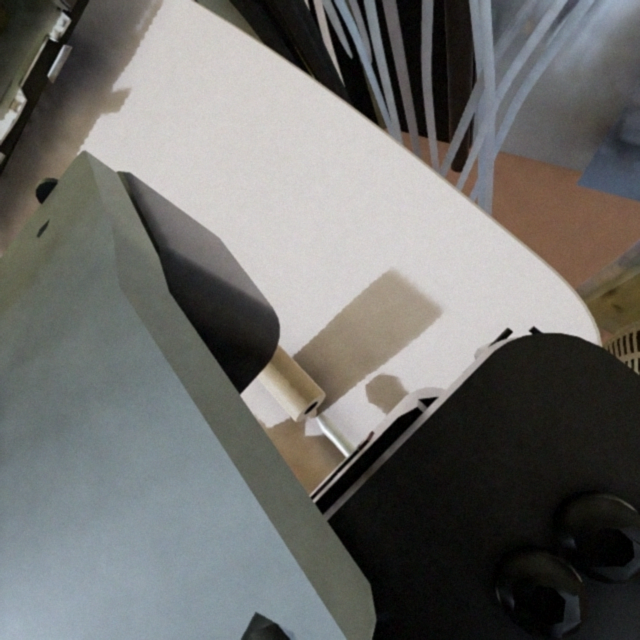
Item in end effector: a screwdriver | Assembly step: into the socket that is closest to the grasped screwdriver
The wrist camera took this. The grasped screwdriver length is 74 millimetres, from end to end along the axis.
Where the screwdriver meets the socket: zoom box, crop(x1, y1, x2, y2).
crop(270, 380, 370, 480)
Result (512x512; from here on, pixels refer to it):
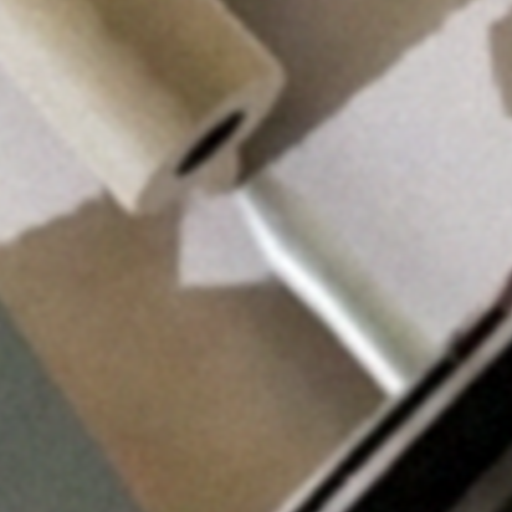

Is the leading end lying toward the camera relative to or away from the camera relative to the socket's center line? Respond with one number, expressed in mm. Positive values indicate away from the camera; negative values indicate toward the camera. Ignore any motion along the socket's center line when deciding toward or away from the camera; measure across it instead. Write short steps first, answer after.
Leading end at (249, 185), socket at (210, 143)
Gap along the axis ≈ 2.5 mm
Pushed straight in, it lands at (225, 159)
Its miss has a component of 21.6 px away from the camera
Scale that way ≈ 3.02 px/mm
Offset = 21.6 / 3.02 = 7.2 mm
=> 7.2
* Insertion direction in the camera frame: [-0.67, -0.65, 0.36]
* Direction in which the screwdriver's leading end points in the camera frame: [-0.66, -0.65, 0.36]
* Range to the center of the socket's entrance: 13.0 cm
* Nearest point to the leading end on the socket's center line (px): (235, 170)
